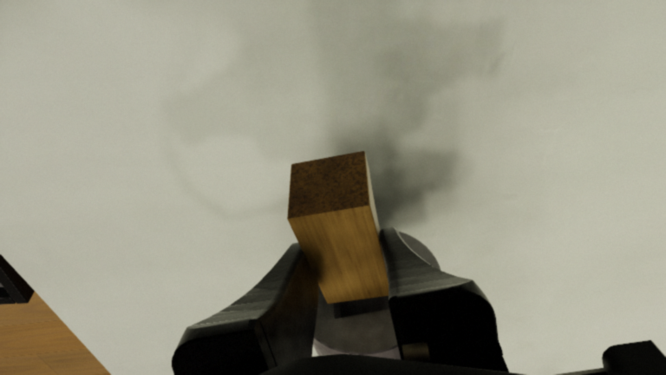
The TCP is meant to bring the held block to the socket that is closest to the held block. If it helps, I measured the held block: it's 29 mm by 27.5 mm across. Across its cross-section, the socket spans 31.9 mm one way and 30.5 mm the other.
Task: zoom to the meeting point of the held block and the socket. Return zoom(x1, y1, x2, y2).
zoom(260, 140, 490, 370)
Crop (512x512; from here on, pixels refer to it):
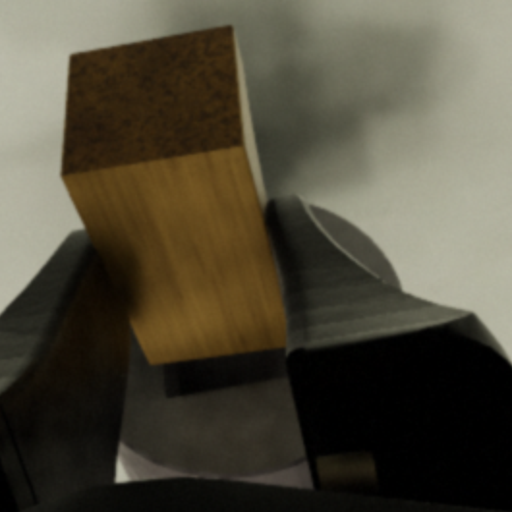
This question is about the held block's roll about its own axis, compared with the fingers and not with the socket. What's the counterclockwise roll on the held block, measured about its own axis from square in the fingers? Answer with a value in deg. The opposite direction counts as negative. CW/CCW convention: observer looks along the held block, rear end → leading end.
-2
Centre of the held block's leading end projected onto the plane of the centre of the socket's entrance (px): (225, 315)
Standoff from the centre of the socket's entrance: 7.1 mm
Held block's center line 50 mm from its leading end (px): (161, 130)
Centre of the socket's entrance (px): (237, 319)
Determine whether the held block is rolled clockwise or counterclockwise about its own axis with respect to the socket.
Clockwise
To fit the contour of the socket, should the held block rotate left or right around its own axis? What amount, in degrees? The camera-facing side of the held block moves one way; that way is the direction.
Right, 4 degrees
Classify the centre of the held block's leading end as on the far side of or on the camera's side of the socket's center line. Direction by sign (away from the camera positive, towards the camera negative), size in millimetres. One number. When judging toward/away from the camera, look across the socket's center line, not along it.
1.9
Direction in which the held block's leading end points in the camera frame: [0.23, 0.68, 0.70]
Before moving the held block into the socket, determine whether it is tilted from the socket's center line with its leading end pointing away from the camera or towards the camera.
Away
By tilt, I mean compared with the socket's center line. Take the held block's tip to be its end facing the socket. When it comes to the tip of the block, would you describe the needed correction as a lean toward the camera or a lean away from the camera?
Toward
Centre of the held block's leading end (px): (218, 295)
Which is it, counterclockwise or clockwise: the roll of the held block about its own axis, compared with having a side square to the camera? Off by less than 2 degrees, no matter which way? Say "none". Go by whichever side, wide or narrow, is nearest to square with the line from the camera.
Clockwise
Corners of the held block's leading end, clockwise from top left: (148, 249), (283, 229), (297, 345), (148, 365)
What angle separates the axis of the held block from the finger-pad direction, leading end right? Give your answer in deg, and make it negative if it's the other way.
0
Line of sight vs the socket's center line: 37 degrees
